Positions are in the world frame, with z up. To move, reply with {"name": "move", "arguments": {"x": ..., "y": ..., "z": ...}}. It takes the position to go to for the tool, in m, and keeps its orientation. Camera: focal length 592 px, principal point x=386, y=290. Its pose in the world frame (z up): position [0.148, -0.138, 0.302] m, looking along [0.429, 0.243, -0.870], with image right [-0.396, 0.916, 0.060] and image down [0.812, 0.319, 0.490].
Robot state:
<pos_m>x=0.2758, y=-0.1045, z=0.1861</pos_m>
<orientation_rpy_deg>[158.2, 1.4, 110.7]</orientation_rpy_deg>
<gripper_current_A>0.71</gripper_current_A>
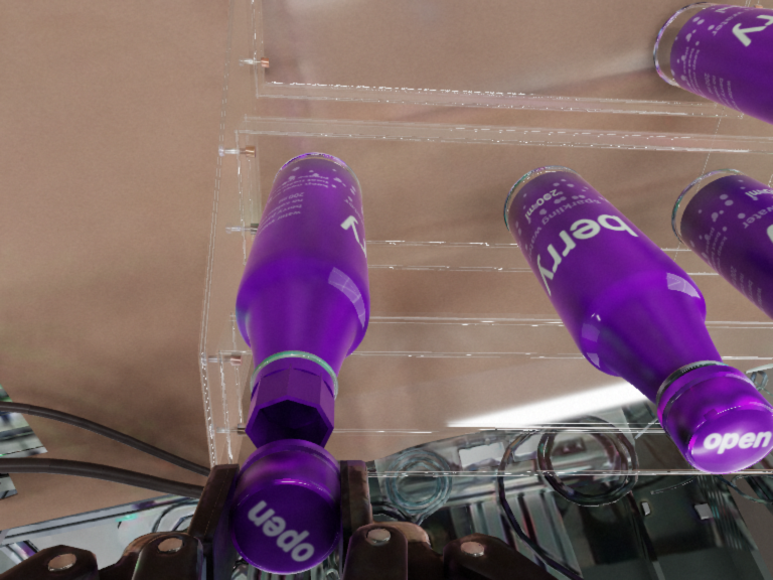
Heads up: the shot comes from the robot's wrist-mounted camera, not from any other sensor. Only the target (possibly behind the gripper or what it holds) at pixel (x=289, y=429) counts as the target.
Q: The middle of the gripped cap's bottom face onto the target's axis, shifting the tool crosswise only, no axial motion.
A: {"name": "move", "arguments": {"x": 0.2646, "y": -0.1094, "z": 0.1861}}

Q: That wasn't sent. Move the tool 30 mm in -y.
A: {"name": "move", "arguments": {"x": 0.2758, "y": -0.1345, "z": 0.1861}}
